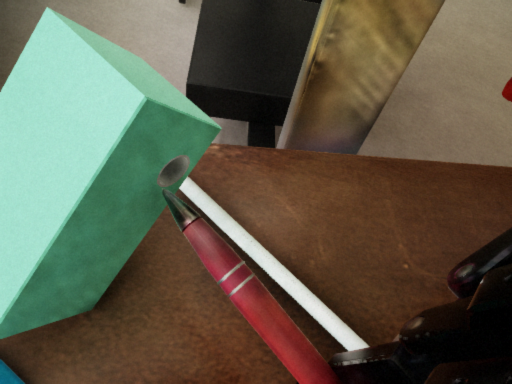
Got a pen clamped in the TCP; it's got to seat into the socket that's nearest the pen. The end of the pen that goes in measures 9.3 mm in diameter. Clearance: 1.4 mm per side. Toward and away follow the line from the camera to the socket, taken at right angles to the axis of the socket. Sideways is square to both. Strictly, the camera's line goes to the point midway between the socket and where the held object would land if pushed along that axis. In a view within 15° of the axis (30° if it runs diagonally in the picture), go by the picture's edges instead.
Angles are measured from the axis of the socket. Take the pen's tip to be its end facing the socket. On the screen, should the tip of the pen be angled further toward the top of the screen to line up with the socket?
No

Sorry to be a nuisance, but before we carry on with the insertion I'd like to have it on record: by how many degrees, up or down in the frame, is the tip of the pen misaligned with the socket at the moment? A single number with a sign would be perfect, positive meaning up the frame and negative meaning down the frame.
+5.4°

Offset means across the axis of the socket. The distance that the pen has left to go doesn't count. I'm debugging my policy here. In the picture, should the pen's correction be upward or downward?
Upward

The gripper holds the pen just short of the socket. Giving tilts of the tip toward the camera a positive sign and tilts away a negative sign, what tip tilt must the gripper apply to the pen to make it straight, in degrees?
-10.6°
